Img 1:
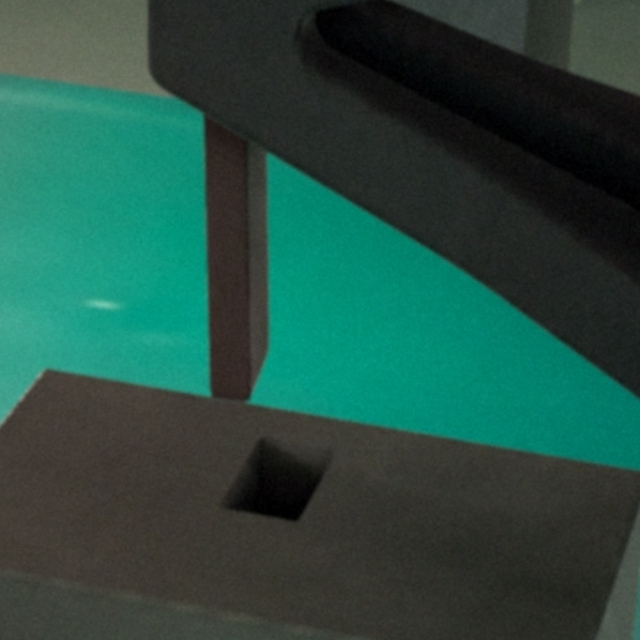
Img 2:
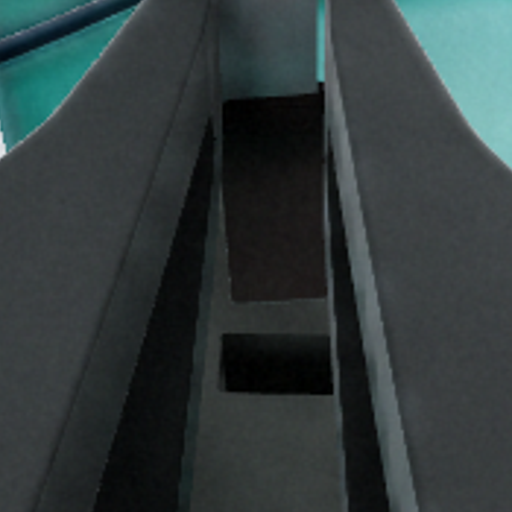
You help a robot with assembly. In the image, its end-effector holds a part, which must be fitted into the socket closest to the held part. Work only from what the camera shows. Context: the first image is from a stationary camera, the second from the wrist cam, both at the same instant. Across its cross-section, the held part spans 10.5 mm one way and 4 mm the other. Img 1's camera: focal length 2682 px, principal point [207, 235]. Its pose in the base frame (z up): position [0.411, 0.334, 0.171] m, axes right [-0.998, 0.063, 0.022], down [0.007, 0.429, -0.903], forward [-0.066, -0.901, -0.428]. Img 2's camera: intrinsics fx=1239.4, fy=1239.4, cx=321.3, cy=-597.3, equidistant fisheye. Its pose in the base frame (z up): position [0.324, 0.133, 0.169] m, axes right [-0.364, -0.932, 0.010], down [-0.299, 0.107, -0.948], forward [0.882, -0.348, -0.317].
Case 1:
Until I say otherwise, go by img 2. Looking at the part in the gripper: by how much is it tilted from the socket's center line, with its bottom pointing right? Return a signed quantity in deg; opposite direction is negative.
0

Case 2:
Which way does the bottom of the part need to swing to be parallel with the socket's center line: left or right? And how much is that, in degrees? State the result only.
0 deg

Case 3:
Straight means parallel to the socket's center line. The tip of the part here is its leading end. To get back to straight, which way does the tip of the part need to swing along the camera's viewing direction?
Away from the camera

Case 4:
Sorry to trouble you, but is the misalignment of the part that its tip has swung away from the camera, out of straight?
No

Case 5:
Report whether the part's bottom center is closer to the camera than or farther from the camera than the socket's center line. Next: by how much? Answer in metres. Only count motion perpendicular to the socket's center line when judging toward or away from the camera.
Farther, 0.0041 m

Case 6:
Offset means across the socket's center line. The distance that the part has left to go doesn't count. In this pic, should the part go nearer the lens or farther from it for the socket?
Nearer

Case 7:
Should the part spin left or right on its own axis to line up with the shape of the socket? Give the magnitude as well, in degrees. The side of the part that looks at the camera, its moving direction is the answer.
Left, 6 deg

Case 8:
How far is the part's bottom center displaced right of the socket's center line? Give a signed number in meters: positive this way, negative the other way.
-0.0003
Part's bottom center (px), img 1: [240, 382]
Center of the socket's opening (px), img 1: [279, 477]
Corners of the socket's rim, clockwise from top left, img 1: [261, 436], [338, 449], [298, 522], [217, 507]
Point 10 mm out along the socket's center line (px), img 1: [282, 387]
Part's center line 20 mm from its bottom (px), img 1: [236, 190]
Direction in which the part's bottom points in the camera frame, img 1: [0.02, 0.91, 0.42]
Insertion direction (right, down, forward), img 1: [-0.02, 0.90, 0.43]
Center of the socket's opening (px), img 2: [286, 364]
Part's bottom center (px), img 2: [281, 291]
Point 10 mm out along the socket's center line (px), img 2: [285, 323]
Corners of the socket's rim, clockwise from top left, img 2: [220, 332], [353, 334], [354, 394], [217, 392]
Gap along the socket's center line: 0.0100 m
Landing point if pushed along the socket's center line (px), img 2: [282, 333]
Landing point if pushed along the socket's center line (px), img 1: [237, 473]

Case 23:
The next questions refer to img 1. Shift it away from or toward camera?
Toward

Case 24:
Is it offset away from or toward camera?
Away
